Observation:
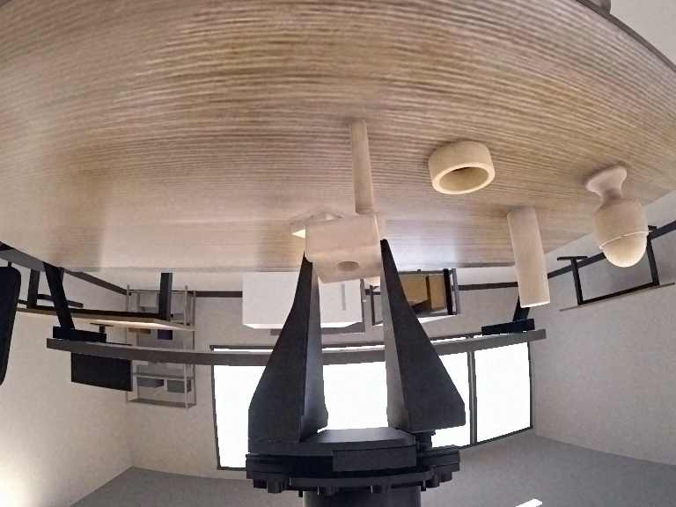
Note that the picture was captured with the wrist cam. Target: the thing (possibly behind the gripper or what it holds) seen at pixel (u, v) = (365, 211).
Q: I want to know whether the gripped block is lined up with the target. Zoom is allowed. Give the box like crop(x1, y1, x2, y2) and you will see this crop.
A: crop(270, 170, 390, 290)
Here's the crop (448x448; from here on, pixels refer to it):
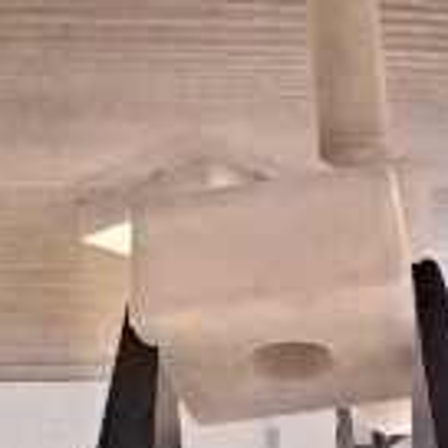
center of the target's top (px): [355, 155]
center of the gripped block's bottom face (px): [283, 247]
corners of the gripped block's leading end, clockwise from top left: [127, 201], [391, 157], [419, 288], [193, 321]
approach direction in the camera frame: [-0.04, -0.96, 0.27]
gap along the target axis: 9 mm
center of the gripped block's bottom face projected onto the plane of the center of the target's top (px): [279, 175]
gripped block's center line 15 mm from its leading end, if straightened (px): [289, 369]
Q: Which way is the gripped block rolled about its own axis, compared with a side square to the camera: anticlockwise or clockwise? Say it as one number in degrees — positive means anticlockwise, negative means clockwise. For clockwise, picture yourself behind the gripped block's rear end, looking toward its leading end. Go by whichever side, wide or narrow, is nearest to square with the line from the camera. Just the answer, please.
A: 10
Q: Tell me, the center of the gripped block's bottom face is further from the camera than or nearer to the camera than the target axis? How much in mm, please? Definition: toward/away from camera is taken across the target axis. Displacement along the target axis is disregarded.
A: further, 5 mm
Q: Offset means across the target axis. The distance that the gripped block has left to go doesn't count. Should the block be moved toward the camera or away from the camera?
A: toward the camera
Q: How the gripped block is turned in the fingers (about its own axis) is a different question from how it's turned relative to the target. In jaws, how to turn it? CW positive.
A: +9°
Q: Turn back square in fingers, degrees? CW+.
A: +9°
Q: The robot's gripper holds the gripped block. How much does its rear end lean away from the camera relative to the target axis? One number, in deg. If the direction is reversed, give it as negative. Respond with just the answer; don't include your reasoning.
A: -14
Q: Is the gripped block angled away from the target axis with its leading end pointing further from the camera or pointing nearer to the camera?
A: further
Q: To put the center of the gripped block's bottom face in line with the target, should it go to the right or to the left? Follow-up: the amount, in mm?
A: right, 9 mm
